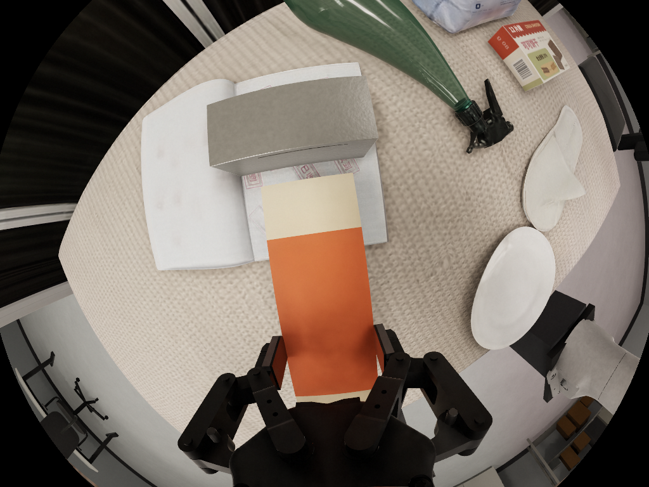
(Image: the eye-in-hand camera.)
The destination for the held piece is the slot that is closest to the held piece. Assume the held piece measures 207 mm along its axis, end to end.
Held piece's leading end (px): (306, 179)
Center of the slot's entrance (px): (302, 149)
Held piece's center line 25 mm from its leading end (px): (310, 212)
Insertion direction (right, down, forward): [-0.13, -0.98, -0.16]
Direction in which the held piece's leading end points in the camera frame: [-0.14, -0.99, 0.01]
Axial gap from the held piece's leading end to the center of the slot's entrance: 23.4 mm
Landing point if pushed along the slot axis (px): (301, 148)
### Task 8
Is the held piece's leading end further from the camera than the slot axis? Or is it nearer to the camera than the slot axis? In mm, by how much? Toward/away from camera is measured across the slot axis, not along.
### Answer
Unclear from this view: probably between 14.0 mm nearer and 1.0 mm nearer. I'd look again from closer, or from another side.
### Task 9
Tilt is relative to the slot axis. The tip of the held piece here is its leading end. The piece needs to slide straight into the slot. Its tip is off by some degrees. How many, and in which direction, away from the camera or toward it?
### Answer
10 degrees, away from the camera.
